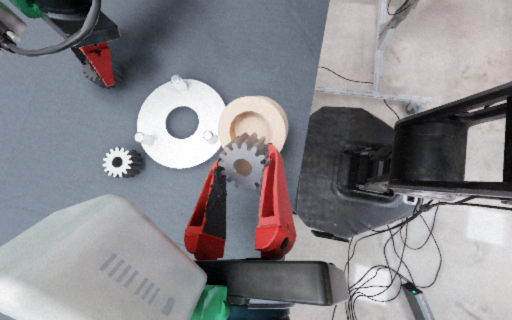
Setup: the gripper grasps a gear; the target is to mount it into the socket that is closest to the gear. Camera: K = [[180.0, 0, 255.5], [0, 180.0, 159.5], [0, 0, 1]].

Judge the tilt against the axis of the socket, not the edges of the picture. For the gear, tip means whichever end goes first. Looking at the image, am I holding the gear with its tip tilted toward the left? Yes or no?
No

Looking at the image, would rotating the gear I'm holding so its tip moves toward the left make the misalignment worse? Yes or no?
No

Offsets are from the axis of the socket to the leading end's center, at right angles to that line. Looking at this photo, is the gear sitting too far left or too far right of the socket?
It's sitting too far right.

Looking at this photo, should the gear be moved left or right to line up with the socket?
It should be moved left.

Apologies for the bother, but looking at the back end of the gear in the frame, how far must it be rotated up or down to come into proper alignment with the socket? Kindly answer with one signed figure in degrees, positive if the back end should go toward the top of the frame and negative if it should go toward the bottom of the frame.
+6°

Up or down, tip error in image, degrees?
Up 6°

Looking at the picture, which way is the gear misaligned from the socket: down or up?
Down
